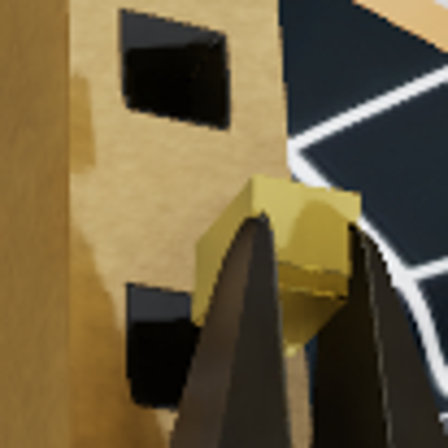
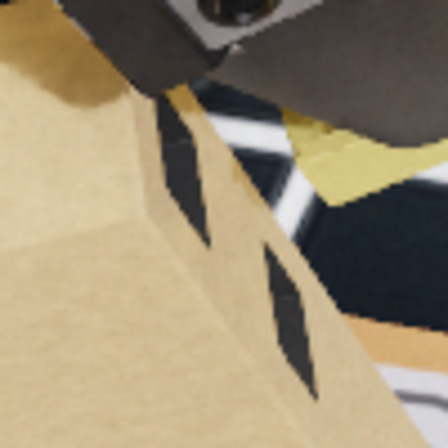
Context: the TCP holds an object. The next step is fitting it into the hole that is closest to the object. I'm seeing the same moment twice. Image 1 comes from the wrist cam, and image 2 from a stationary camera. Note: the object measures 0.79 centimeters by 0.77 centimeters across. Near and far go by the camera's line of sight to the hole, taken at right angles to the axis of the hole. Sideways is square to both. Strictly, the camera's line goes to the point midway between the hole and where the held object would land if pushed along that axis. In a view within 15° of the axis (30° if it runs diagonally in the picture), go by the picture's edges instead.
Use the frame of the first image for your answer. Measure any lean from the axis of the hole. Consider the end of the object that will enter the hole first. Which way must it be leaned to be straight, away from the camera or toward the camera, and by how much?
Toward the camera, 7°
